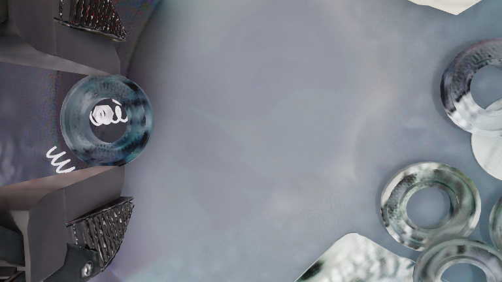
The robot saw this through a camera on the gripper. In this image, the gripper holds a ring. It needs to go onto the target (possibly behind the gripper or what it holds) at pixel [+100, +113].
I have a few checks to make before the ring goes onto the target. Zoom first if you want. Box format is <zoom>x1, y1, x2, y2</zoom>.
<zoom>30, 40, 160, 170</zoom>
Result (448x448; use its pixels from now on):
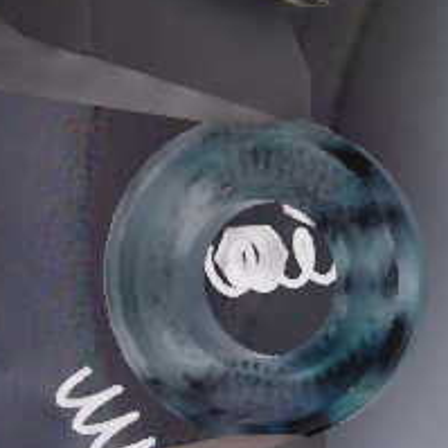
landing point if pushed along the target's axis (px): [296, 278]
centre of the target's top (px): [243, 254]
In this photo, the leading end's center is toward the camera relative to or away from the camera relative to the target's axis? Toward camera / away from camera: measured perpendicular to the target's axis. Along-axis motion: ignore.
toward
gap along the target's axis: 6.0 mm
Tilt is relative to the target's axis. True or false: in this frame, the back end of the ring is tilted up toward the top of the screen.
True
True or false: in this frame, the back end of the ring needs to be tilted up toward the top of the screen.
False
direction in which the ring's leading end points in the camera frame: [0.10, -0.05, 0.99]
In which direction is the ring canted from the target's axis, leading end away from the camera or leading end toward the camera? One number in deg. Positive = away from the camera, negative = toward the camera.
1
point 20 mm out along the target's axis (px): [167, 254]
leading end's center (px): [276, 279]
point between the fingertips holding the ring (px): [305, 278]
